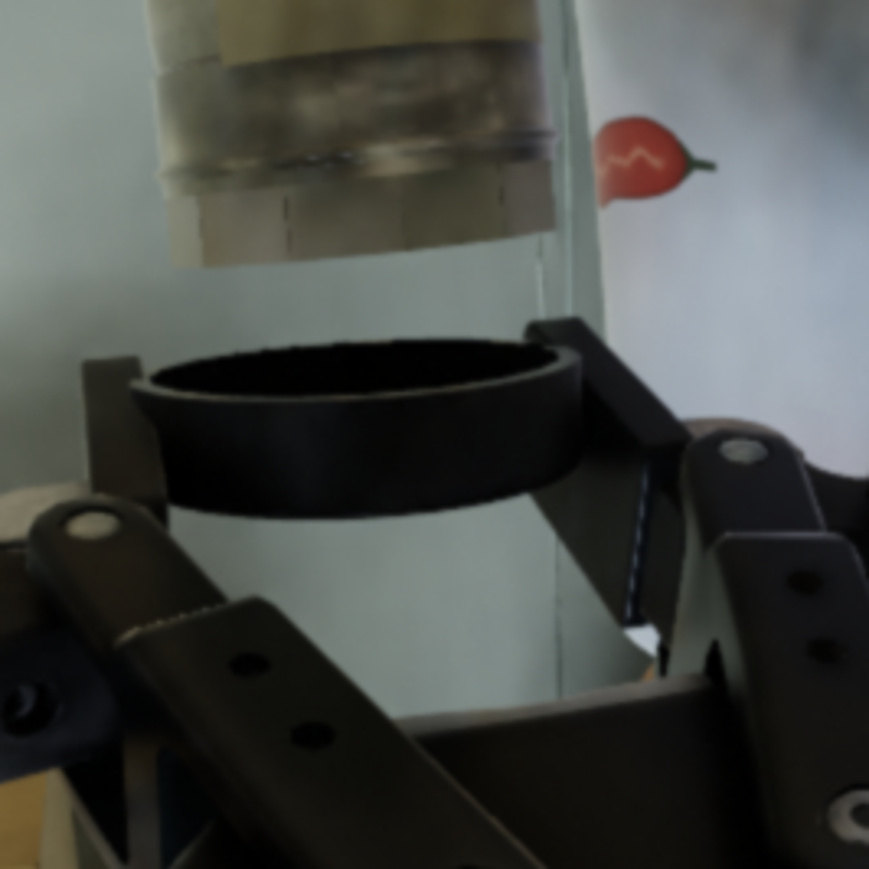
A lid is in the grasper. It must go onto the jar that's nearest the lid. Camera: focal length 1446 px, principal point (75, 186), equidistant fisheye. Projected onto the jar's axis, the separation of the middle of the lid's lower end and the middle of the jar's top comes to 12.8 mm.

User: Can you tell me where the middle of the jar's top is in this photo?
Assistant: (366, 246)

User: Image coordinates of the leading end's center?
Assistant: (354, 365)

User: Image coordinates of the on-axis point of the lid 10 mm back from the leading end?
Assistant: (358, 454)

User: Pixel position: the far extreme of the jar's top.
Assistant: (364, 239)

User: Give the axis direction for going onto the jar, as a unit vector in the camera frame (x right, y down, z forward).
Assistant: [-0.10, -0.99, 0.02]

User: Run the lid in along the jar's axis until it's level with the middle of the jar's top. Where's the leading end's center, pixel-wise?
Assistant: (343, 250)

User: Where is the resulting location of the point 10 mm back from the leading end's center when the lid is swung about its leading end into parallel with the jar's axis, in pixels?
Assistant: (361, 454)

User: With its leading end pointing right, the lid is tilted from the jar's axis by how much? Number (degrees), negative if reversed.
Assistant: 2

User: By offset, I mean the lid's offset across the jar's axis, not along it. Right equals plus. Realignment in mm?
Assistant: 3 mm

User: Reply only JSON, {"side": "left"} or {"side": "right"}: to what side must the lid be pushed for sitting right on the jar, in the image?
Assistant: {"side": "right"}
